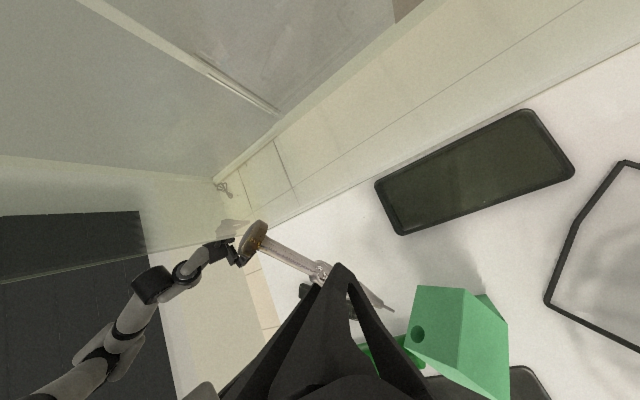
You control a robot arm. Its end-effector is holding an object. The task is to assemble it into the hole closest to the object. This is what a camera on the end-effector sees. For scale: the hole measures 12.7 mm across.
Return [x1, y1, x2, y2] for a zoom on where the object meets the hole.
[330, 280, 430, 380]
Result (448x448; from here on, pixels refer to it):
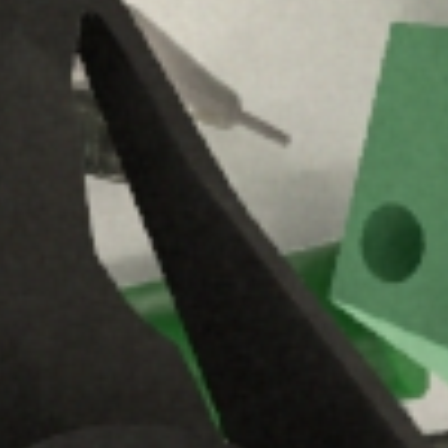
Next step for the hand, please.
Swing the object's back end 6° toward the top of the picture and 16° further from the camera, pivoting on its leading end. Shift the object 3.2 mm toward the bottom of the picture. Then push it straight in.
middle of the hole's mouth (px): (391, 242)
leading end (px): (284, 139)
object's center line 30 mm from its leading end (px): (179, 85)
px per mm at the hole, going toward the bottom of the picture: 5.9
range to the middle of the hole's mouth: 19.9 cm
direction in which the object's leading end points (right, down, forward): [0.72, 0.54, 0.43]
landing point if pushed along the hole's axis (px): (399, 225)
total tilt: 17°
